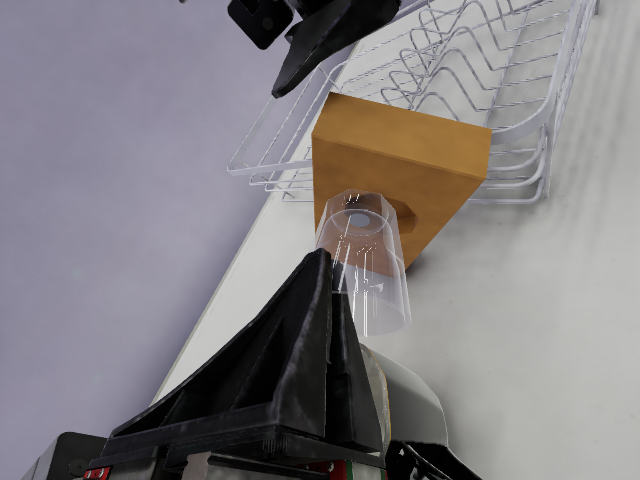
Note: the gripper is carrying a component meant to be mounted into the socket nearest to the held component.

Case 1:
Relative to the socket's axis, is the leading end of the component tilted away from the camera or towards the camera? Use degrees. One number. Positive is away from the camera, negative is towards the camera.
11
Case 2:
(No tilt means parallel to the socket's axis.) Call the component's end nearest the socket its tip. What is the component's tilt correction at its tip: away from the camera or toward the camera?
The tip needs 11° toward the camera.
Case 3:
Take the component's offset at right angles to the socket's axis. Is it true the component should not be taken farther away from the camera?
No
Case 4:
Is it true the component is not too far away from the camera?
Yes
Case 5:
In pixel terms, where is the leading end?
(359, 213)
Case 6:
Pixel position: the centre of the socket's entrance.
(379, 216)
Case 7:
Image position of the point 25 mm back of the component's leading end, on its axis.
(356, 244)
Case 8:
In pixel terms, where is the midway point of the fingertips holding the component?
(310, 266)
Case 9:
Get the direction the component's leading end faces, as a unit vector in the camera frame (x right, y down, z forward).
[0.15, -0.81, 0.56]
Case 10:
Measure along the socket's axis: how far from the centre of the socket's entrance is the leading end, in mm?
6 mm
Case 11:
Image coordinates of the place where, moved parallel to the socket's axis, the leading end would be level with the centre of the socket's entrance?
(361, 206)
